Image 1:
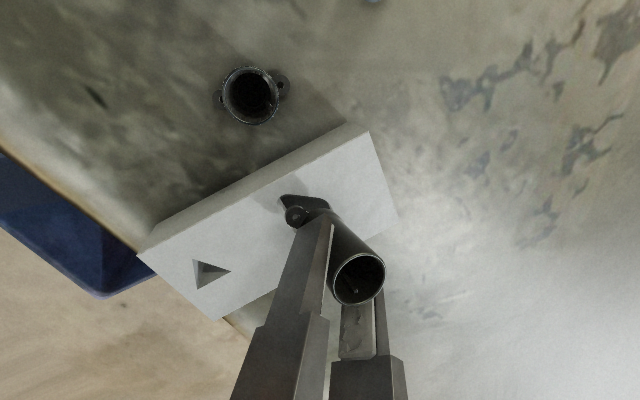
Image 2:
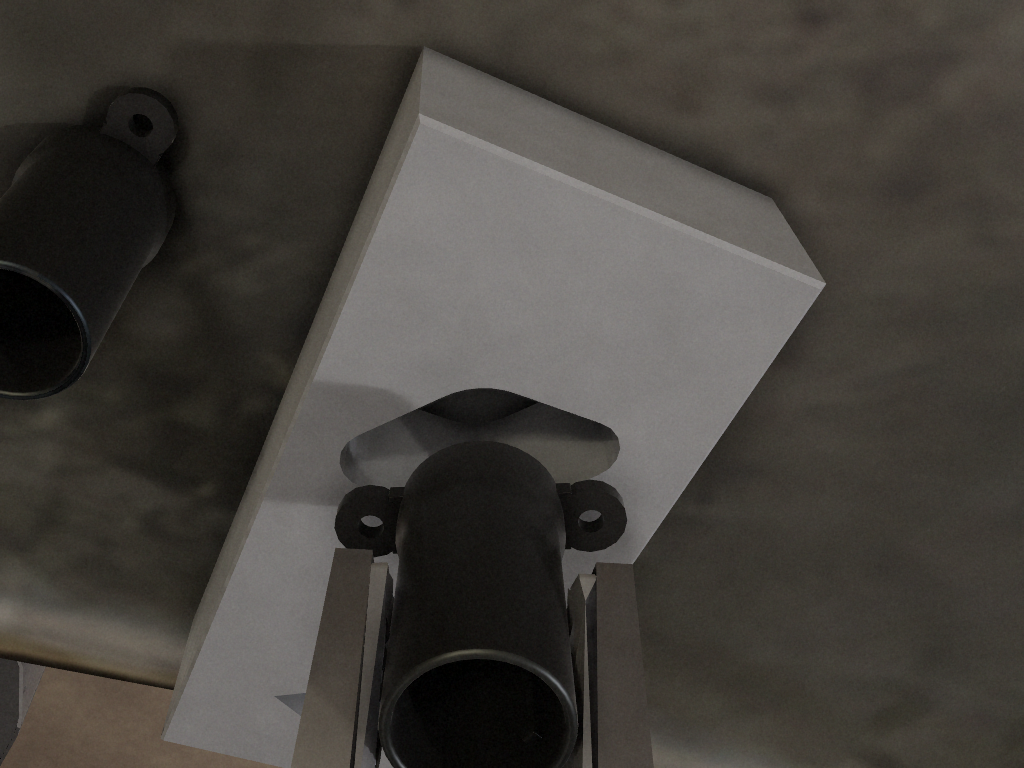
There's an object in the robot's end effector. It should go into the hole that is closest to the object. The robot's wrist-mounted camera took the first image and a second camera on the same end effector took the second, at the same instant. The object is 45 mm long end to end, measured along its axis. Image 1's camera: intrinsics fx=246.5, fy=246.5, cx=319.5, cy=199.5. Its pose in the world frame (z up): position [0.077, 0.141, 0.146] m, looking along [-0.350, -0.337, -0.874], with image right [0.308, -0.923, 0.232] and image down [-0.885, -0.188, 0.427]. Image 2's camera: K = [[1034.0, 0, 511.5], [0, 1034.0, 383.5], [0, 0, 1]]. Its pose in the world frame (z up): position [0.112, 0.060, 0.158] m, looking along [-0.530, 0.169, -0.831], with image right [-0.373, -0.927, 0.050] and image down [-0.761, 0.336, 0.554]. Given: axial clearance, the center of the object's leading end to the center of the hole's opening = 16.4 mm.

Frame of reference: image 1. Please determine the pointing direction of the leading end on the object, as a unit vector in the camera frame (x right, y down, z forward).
[-0.31, -0.28, 0.91]
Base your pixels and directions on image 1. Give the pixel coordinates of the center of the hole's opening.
[311, 217]
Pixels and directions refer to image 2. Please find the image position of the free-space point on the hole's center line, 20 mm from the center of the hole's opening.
[483, 540]
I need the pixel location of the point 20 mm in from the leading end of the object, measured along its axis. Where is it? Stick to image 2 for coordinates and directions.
[480, 594]
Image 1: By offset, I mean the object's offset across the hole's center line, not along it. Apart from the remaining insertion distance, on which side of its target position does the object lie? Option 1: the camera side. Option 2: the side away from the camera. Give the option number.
1
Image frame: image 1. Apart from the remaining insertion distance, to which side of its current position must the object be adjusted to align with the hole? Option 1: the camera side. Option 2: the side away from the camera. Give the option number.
2
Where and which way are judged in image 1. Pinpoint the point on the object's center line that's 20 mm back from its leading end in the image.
[334, 248]
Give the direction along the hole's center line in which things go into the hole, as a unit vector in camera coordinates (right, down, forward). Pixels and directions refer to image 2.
[-0.05, -0.55, 0.83]
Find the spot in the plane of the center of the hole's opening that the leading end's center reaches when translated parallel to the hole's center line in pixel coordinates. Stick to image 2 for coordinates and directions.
[478, 445]
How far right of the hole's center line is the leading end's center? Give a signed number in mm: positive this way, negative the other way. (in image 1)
1.7
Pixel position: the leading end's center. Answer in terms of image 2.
[481, 513]
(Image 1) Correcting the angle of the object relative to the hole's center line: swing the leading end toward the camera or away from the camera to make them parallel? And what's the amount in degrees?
Toward, 6°
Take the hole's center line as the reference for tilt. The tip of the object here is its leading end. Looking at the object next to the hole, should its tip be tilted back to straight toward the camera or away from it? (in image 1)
Its tip should be tilted back toward the camera.
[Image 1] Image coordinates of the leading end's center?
[319, 230]
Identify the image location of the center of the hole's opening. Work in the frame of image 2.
[480, 455]
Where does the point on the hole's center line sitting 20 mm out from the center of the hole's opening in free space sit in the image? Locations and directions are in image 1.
[319, 237]
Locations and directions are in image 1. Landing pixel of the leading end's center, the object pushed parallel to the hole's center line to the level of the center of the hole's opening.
[313, 214]
